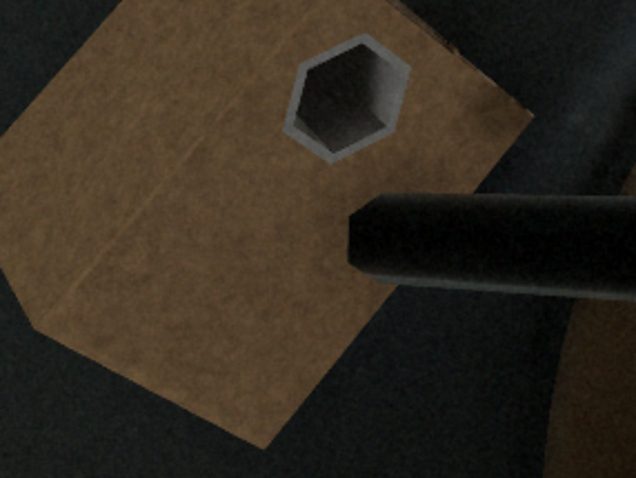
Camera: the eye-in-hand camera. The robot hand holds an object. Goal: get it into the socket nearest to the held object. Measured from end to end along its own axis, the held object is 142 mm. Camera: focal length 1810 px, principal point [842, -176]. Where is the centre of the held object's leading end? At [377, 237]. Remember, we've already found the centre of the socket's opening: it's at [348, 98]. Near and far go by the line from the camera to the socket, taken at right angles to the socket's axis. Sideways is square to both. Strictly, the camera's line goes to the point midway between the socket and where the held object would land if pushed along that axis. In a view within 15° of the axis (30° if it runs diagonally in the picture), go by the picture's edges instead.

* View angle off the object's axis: 35°
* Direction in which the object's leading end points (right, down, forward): [-0.75, 0.12, 0.65]
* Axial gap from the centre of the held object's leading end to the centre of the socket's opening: 12 mm
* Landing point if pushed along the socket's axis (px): [332, 189]

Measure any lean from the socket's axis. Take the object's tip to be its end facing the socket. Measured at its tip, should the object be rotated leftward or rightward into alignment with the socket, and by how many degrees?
Rightward, 23°

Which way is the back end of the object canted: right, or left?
It's canted right.

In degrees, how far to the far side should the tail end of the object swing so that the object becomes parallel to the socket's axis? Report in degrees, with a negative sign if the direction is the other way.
8

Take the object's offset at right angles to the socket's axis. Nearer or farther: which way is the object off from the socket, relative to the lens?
Farther
